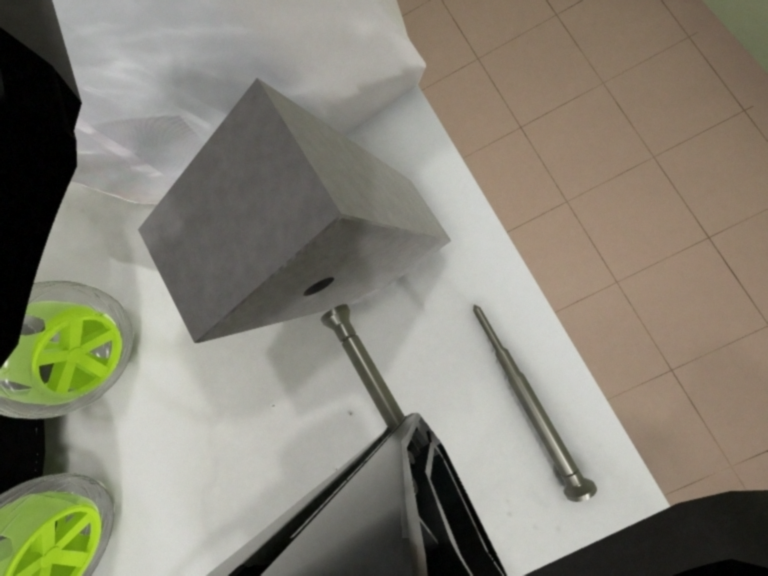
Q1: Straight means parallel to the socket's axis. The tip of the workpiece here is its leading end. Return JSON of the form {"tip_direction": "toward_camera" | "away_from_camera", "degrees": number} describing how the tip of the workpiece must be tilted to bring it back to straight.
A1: {"tip_direction": "toward_camera", "degrees": 8}

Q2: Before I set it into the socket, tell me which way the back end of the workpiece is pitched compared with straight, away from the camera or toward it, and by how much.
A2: Toward the camera by 8°

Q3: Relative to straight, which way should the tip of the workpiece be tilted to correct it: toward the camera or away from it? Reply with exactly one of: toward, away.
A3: toward
